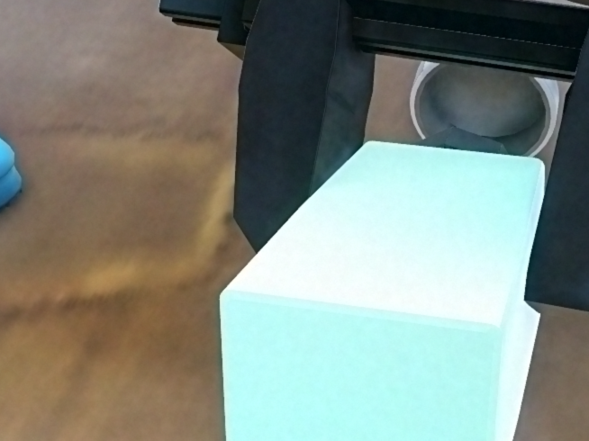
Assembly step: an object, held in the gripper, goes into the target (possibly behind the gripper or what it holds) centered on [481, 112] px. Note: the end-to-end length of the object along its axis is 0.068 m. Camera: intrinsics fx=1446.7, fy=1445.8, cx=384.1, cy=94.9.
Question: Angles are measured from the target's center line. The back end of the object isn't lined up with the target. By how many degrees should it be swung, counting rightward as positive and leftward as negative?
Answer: +7°
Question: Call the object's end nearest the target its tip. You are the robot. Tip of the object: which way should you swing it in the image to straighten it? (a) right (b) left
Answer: b
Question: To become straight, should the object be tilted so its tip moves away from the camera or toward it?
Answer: It should be tilted so its tip moves toward the camera.
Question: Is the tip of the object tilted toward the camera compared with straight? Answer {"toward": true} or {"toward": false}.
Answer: {"toward": false}
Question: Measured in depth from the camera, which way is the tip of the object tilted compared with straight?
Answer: Away from the camera
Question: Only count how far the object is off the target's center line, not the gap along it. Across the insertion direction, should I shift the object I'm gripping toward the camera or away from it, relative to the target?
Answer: I should shift it away from the camera.
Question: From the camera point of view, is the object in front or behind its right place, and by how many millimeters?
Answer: In front, 3.8 mm
